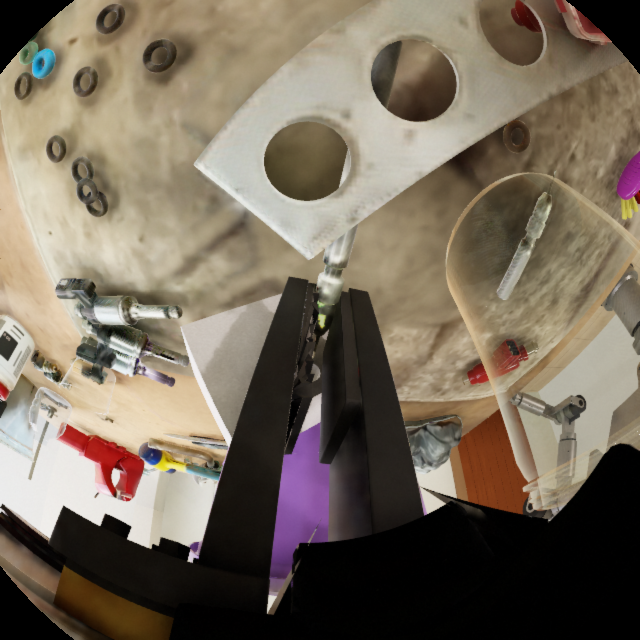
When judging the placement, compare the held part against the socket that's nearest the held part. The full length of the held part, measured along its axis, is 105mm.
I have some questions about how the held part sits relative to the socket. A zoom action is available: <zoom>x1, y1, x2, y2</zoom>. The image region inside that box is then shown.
<zoom>260, 290, 370, 400</zoom>
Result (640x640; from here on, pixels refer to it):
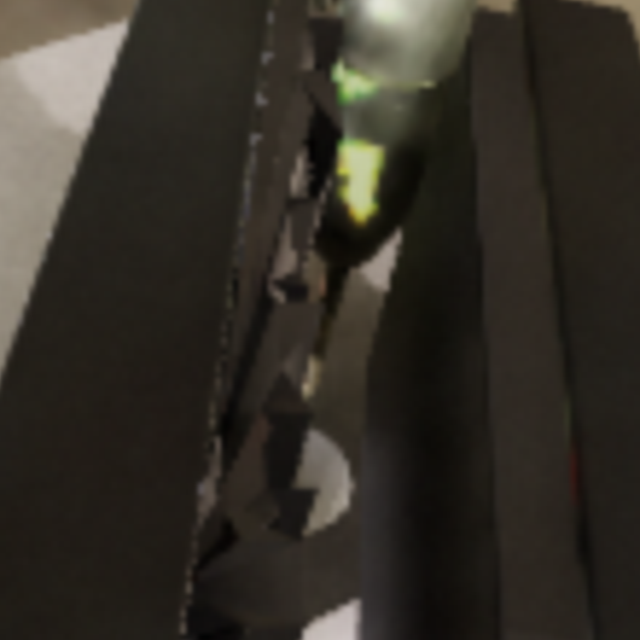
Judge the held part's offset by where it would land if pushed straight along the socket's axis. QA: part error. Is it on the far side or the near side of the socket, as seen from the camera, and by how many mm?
Far side, 5 mm
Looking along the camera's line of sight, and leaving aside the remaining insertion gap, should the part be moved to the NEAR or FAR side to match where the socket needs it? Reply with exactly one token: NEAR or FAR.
NEAR
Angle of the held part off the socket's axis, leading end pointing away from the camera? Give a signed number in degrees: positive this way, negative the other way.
-12
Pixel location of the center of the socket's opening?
[287, 476]
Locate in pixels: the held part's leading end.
[306, 398]
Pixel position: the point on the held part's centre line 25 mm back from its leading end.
[389, 56]
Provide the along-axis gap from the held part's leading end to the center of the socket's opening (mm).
2 mm
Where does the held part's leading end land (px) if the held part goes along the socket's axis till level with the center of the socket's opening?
[300, 418]
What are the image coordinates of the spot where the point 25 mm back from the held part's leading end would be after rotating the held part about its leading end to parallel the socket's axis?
[389, 117]
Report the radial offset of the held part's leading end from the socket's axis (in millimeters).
5 mm
